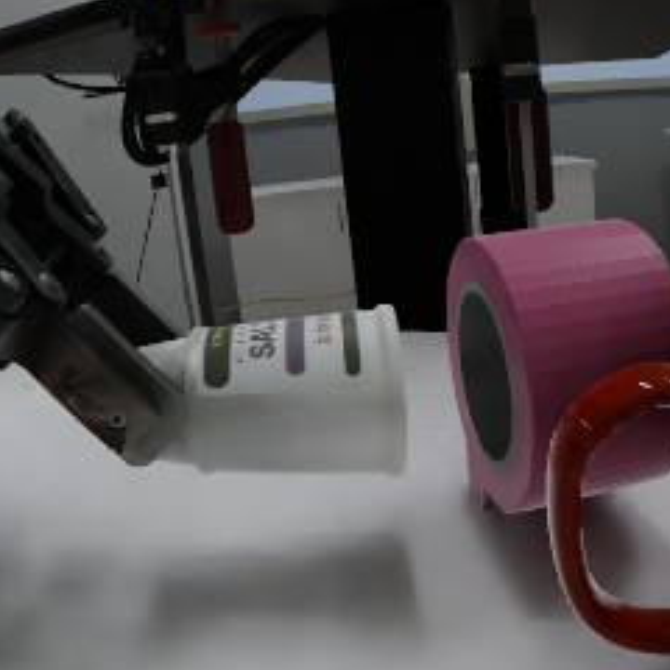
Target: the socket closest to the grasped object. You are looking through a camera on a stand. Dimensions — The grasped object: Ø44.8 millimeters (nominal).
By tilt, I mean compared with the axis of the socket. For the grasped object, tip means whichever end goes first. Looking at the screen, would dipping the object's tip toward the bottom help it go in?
No
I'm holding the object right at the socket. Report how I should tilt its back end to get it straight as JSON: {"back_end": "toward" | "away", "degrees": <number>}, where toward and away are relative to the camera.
{"back_end": "toward", "degrees": 4}
